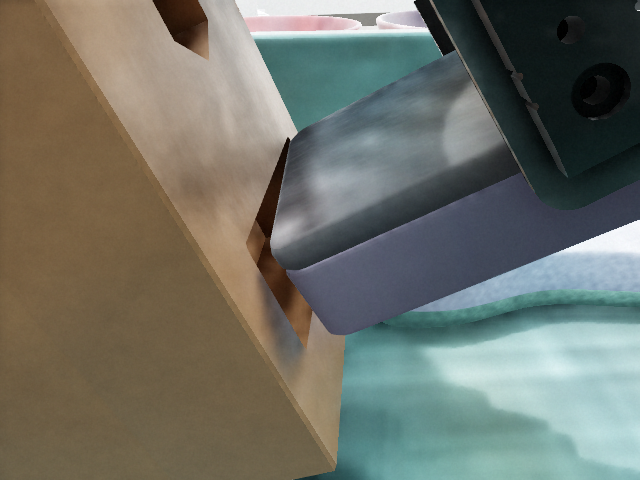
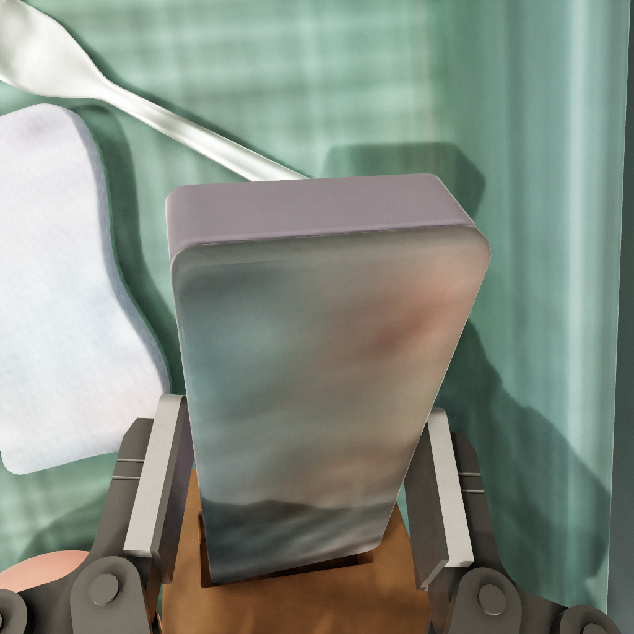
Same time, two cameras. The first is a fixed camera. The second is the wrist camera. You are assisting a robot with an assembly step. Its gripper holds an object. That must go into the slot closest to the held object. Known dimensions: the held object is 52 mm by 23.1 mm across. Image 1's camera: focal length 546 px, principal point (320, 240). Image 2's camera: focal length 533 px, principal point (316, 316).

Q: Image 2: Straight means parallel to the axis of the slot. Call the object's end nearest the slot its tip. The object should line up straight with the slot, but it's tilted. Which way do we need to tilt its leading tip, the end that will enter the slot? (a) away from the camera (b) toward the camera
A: b

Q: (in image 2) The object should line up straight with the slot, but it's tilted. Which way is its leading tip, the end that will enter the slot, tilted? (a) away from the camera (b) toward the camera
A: a

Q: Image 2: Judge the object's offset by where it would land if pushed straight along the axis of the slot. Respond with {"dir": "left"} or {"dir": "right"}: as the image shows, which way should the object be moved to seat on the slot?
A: {"dir": "left"}

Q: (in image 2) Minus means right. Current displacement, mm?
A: -1.8 mm

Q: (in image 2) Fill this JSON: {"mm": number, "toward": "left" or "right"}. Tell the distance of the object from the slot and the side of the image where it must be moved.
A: {"mm": 1.8, "toward": "left"}

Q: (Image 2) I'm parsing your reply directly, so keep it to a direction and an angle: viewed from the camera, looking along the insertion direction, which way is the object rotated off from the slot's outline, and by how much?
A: counterclockwise 3°

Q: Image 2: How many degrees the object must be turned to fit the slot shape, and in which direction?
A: 3° clockwise

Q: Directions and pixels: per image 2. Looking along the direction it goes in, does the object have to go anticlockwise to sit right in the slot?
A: No
